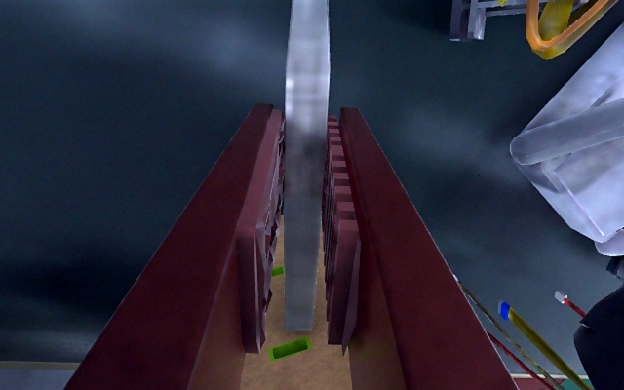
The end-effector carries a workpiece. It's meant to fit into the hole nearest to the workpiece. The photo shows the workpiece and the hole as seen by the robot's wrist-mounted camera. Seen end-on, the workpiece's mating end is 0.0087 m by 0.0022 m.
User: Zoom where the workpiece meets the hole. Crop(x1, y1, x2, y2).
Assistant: crop(210, 220, 360, 370)
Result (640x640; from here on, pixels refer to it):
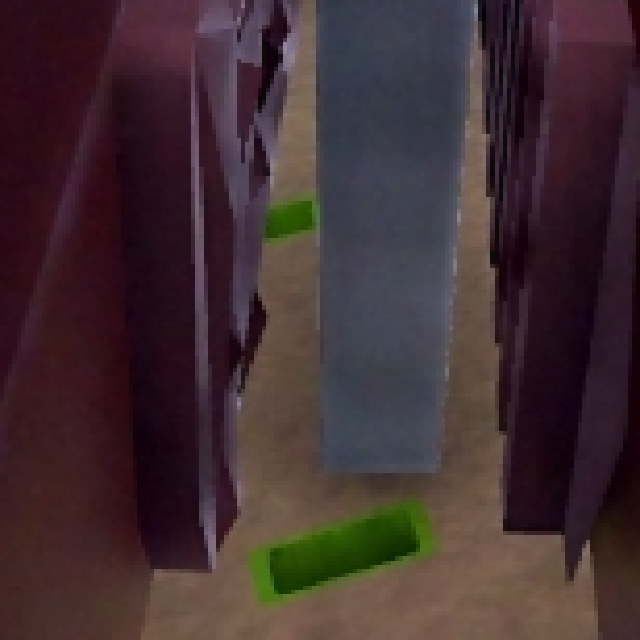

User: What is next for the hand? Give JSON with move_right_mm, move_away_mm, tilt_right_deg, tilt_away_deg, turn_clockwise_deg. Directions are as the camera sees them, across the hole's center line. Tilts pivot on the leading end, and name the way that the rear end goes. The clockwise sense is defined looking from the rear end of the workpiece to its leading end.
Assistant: {"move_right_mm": -3.7, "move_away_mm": -5.5, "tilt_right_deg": -8, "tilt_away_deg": 3, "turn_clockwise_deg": -15}

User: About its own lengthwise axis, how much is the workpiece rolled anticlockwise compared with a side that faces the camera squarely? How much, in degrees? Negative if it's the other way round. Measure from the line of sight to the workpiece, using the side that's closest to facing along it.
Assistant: 1.8

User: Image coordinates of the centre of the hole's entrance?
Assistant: x=343, y=551

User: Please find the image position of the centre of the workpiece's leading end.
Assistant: x=380, y=459

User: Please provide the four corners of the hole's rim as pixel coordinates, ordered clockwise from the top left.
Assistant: x=265, y=550, x=407, y=506, x=421, y=551, x=275, y=597

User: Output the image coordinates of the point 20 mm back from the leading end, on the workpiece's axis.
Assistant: x=389, y=255

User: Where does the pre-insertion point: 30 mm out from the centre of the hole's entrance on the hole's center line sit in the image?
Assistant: x=277, y=222

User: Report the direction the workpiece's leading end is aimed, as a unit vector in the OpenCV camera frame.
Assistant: [-0.05, 0.85, 0.52]

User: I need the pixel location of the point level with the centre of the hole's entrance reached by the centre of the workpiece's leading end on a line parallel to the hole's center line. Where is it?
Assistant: x=382, y=473
